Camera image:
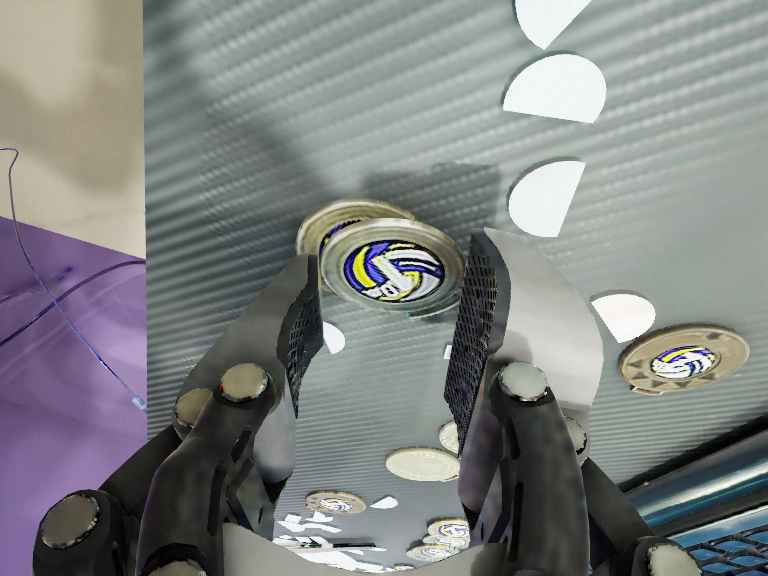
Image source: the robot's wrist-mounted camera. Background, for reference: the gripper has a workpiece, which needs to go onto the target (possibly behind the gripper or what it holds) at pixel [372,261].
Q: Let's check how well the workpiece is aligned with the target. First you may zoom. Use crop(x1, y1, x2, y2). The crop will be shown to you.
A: crop(240, 130, 620, 510)
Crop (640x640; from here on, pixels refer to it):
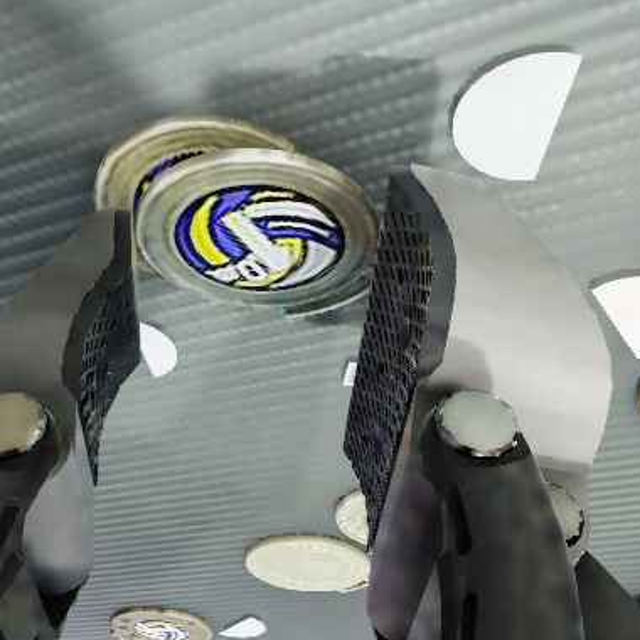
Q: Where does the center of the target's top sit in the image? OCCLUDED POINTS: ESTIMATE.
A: (222, 220)
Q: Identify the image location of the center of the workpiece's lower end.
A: (264, 238)
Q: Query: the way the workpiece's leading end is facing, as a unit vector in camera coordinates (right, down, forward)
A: [0.06, -0.81, 0.58]
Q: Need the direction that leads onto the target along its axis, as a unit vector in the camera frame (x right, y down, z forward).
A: [0.09, -0.74, 0.67]
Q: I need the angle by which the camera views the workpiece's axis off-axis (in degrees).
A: 52 degrees
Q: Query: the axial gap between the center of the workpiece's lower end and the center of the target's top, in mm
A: 4 mm
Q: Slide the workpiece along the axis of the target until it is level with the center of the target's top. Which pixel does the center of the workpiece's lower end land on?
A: (266, 221)
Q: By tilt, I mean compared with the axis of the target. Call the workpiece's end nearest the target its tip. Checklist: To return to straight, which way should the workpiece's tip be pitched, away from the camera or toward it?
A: The tip should be pitched 6° away from the camera.
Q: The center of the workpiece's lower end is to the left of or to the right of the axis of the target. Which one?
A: Right
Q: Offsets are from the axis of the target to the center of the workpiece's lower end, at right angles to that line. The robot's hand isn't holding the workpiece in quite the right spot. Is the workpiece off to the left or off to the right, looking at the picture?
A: It's off to the right.
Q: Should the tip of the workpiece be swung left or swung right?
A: It should be swung right.
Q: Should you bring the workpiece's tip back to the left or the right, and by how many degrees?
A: The right, 2°
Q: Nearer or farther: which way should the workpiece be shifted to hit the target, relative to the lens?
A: Farther
